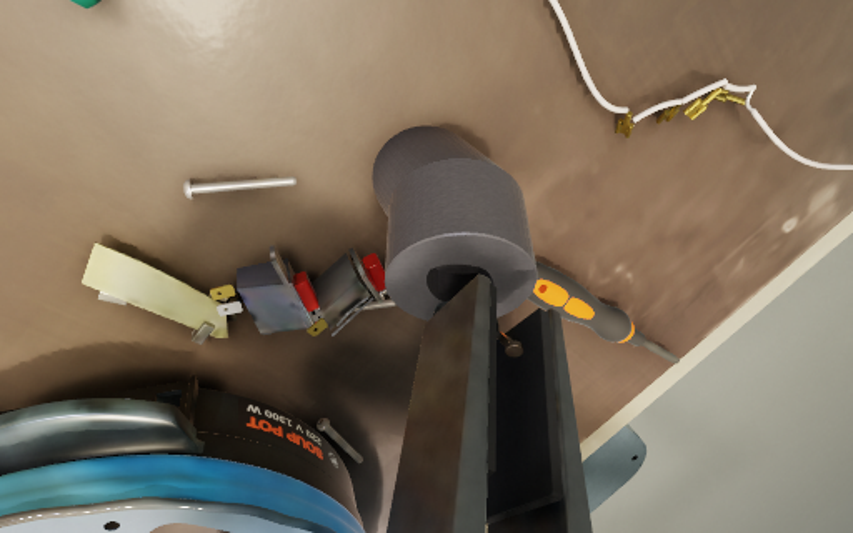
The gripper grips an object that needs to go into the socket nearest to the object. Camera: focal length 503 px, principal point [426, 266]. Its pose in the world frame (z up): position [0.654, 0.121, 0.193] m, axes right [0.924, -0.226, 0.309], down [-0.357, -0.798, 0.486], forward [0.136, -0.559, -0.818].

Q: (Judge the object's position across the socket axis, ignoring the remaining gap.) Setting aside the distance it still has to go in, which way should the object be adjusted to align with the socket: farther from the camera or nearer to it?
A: Nearer
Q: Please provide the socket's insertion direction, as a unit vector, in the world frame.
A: [0.36, 0.28, -0.89]
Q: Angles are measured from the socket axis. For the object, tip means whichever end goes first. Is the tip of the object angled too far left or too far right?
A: Too far right
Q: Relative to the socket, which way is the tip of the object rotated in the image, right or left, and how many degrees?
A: Right, 4 degrees
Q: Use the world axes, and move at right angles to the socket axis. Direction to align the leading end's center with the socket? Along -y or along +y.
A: +y
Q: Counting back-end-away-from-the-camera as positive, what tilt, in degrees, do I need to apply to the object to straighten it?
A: 11 degrees
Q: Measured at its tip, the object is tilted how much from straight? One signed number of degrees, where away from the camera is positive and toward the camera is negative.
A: +11°
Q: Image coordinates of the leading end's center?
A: [466, 323]
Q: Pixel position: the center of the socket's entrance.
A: [460, 285]
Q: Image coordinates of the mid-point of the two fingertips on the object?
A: [490, 320]
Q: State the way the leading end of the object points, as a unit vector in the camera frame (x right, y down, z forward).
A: [0.08, -0.66, 0.75]
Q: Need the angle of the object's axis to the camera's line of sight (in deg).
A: 48 deg
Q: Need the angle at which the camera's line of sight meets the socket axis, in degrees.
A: 54 deg
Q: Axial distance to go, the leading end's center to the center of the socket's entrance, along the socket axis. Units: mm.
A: 12.6 mm
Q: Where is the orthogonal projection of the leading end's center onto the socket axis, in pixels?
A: [462, 316]
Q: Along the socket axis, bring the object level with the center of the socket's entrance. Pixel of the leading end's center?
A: [464, 291]
